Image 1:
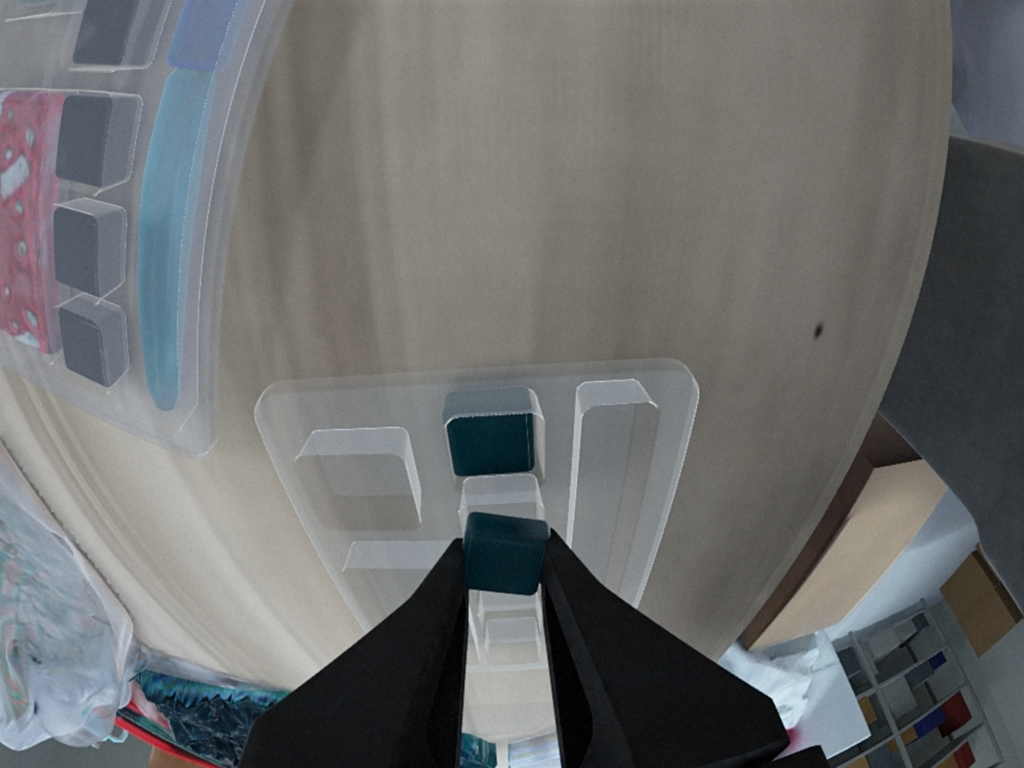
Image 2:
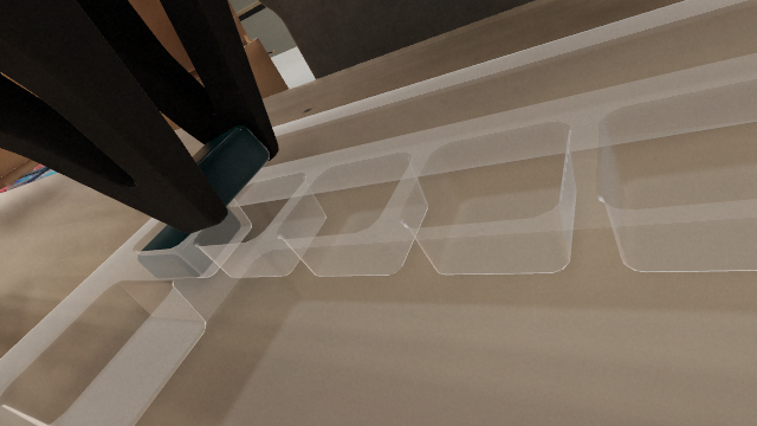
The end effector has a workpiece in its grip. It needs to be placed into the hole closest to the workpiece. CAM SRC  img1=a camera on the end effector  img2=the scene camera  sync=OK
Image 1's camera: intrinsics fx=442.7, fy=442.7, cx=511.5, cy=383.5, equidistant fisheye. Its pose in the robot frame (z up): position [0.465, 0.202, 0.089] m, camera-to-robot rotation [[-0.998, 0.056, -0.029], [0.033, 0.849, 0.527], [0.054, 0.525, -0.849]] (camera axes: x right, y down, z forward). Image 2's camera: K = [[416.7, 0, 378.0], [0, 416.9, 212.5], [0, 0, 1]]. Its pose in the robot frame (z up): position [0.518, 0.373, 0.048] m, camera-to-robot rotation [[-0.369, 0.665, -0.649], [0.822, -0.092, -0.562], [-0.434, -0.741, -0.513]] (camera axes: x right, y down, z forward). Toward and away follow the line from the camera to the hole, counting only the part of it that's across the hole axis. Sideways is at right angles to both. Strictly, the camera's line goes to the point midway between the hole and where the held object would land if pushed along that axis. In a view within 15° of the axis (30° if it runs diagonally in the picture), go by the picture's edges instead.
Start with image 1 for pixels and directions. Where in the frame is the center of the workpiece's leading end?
(503, 542)
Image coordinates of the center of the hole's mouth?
(503, 533)
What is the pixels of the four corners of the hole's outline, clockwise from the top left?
(456, 506), (545, 501), (543, 555), (466, 559)
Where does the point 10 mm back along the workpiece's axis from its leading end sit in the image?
(502, 569)
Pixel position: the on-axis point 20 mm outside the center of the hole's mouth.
(506, 596)
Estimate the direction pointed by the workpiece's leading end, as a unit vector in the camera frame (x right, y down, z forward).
[0.00, -0.37, 0.93]
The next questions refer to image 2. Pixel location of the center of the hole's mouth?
(249, 208)
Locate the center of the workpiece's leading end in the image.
(228, 192)
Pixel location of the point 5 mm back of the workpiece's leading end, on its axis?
(211, 177)
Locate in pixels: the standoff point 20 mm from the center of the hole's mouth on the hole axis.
(191, 135)
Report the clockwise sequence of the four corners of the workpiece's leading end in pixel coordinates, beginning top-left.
(239, 169), (276, 155), (214, 223), (182, 228)
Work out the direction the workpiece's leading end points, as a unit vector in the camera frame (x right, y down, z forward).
[0.59, 0.68, 0.44]
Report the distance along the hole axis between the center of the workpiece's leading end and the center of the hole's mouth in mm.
5 mm
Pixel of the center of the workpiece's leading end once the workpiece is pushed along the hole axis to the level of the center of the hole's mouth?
(242, 209)
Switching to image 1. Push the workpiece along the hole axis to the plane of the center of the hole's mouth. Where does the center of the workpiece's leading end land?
(502, 527)
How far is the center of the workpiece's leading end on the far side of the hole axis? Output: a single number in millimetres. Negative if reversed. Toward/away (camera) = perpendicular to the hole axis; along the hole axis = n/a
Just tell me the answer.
-3
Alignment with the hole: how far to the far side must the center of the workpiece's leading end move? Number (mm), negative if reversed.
3
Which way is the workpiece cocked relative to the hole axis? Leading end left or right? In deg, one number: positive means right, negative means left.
3
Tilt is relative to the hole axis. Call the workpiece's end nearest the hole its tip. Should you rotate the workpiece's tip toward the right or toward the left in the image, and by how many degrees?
Toward the left, 3°
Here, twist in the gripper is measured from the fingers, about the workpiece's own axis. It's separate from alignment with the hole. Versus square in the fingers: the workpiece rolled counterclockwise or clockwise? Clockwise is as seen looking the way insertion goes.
clockwise
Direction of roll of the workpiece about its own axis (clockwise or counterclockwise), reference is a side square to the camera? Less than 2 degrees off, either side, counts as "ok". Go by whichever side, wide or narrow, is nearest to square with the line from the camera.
clockwise
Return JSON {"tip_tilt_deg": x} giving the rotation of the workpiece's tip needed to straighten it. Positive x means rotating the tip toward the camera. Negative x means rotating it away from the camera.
{"tip_tilt_deg": 10}
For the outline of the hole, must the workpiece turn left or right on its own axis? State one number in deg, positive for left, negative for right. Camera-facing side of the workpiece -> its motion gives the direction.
11
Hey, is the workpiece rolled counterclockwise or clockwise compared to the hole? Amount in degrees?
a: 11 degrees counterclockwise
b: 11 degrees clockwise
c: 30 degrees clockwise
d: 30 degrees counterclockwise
b
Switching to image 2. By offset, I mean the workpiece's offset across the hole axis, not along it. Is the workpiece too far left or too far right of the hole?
left
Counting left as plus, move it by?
-1 mm
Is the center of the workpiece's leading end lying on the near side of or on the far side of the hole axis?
far side
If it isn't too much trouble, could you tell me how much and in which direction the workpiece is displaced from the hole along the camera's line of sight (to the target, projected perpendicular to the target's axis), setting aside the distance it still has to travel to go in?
2 mm away from the camera
